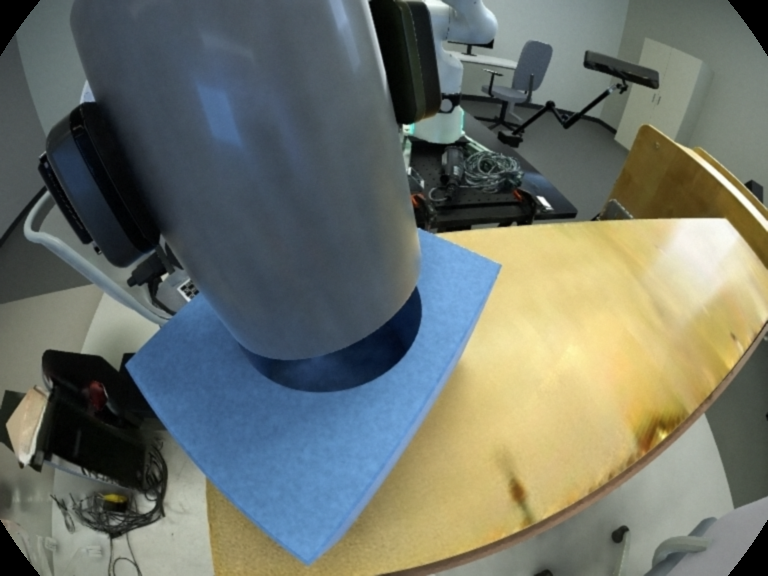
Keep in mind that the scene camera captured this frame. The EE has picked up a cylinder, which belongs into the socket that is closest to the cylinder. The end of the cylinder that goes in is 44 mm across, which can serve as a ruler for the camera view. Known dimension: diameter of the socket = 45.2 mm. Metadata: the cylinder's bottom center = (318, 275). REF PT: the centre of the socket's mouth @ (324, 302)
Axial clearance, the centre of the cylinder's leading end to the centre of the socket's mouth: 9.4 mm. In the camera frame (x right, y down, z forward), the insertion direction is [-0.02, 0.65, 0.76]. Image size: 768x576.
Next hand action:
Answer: Swing the cylinder's top 11° right and 10° closer to the camera, pivoting on its bottom. Then slide it straight in.
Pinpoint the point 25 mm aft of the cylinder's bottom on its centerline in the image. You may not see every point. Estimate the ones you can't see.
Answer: (271, 166)
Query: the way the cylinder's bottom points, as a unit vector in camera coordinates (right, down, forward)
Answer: [0.21, 0.71, 0.67]
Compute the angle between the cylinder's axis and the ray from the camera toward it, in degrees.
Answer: 55
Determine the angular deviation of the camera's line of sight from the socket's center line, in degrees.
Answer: 39
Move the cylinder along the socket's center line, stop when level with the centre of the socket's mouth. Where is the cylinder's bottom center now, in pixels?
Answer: (323, 302)
